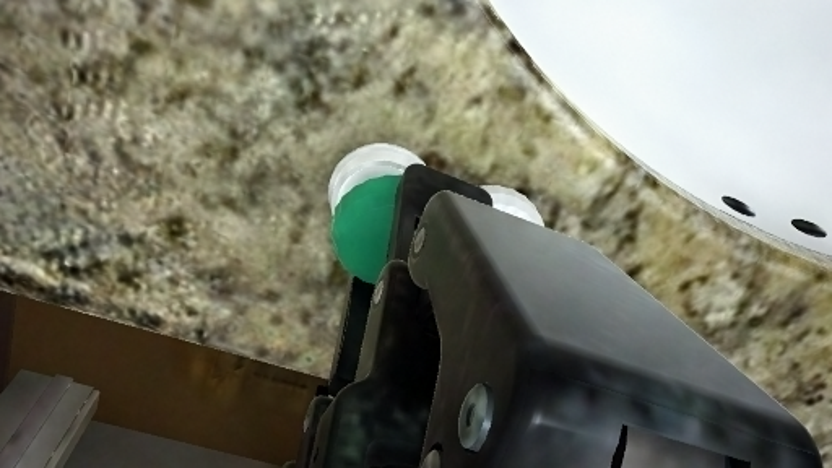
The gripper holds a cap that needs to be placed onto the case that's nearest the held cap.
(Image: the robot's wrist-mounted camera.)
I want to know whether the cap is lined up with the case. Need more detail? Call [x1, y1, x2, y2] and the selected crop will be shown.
[270, 30, 530, 290]
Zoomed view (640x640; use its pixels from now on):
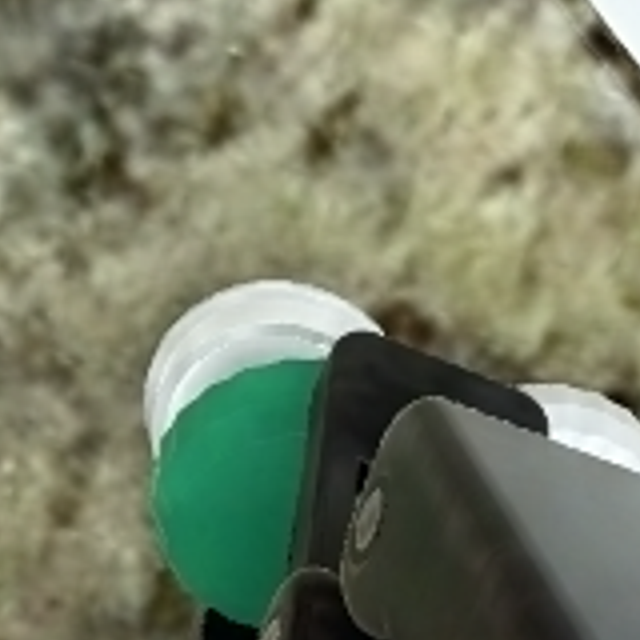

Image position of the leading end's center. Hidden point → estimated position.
(314, 476)

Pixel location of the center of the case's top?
(274, 438)

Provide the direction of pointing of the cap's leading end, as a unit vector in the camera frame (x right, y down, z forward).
[-0.04, -0.72, 0.70]

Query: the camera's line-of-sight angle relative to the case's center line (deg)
25°

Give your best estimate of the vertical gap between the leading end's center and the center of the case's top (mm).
15.7 mm

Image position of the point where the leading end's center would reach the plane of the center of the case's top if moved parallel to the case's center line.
(315, 411)

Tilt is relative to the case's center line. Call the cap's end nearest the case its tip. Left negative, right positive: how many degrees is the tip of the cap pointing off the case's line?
-3°

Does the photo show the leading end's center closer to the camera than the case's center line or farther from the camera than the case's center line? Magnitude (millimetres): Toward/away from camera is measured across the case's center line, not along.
Closer, 3.4 mm

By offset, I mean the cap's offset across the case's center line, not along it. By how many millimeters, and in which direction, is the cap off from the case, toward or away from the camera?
3.4 mm toward the camera

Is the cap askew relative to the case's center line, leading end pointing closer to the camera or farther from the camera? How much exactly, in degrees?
Closer, 18°

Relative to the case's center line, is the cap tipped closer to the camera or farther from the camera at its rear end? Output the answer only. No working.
Farther
